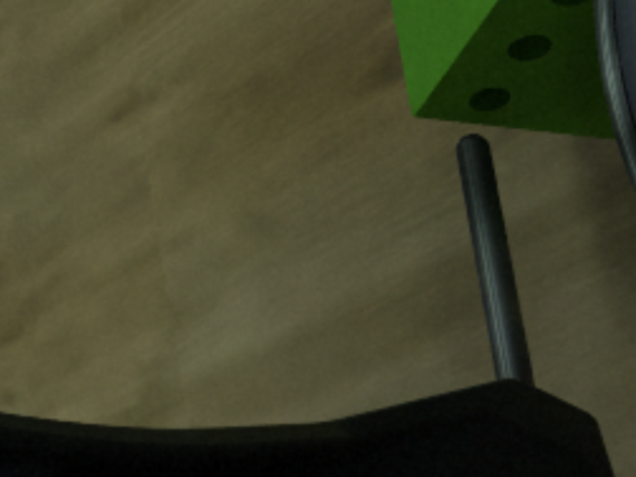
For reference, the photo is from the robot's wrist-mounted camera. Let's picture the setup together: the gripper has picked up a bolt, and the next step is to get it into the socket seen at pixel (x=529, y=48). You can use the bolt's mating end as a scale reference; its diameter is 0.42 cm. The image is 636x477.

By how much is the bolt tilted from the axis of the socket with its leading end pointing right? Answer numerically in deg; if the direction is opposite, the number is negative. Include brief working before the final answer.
Leading end at [471, 140]
30 mm back along its center line: [511, 361]
If it were straight, that would be at [514, 360]
The difference has a component of 2.6 px left
At about 8.67 px/mm, that's 2.6 / 8.67 = 0.3 mm
Its rear end leans asin(0.3 / 30) = 1° that way, so its leading end points right
So: 1
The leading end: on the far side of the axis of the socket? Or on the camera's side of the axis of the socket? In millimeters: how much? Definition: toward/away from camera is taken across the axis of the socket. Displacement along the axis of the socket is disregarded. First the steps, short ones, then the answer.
Leading end at [471, 140], socket at [529, 48]
Gap along the axis ≈ 9.3 mm
Pushed straight in, it lands at [459, 77]
Its miss has a component of 14.6 px away from the camera
Scale that way ≈ 4.45 px/mm
Offset = 14.6 / 4.45 = 3.3 mm
So: Far side, 3.3 mm
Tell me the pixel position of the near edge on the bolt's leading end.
[469, 131]
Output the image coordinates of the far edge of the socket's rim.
[531, 60]
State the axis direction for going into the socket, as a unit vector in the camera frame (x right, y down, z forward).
[-0.17, -0.88, 0.44]
